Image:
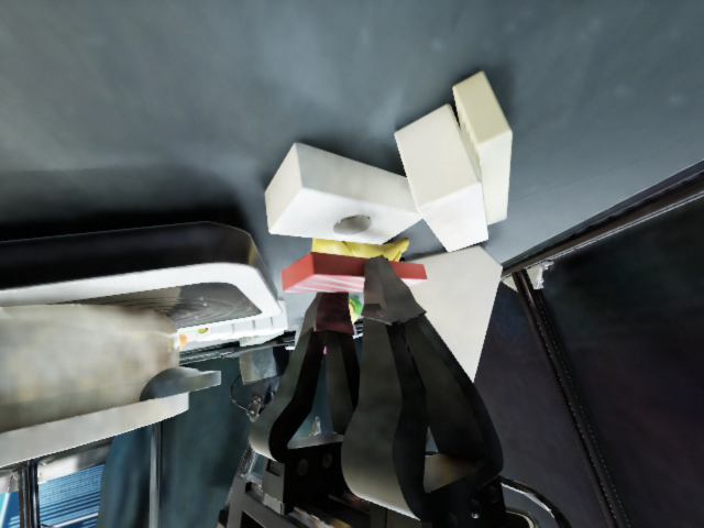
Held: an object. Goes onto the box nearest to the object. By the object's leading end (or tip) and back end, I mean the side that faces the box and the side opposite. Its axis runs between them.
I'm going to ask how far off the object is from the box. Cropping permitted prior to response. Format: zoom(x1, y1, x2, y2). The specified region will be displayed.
zoom(220, 160, 470, 410)
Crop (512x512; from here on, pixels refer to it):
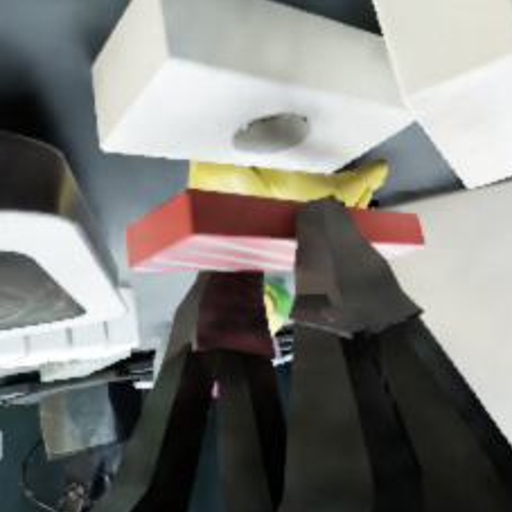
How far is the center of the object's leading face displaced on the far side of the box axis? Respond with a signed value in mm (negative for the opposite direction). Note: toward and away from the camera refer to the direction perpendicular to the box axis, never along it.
+10
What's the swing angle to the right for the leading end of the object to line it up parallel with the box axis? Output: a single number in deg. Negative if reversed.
-1
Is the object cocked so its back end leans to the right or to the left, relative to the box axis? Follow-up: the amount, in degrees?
1° left
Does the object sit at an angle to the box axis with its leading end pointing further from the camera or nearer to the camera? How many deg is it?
1° nearer
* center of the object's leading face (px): (289, 220)
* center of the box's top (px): (273, 136)
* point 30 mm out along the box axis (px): (300, 260)
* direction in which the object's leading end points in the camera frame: [-0.17, -0.94, 0.28]
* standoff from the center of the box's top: 18 mm
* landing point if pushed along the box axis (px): (275, 153)
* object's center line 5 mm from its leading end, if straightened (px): (294, 239)
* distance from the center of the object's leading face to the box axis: 10 mm
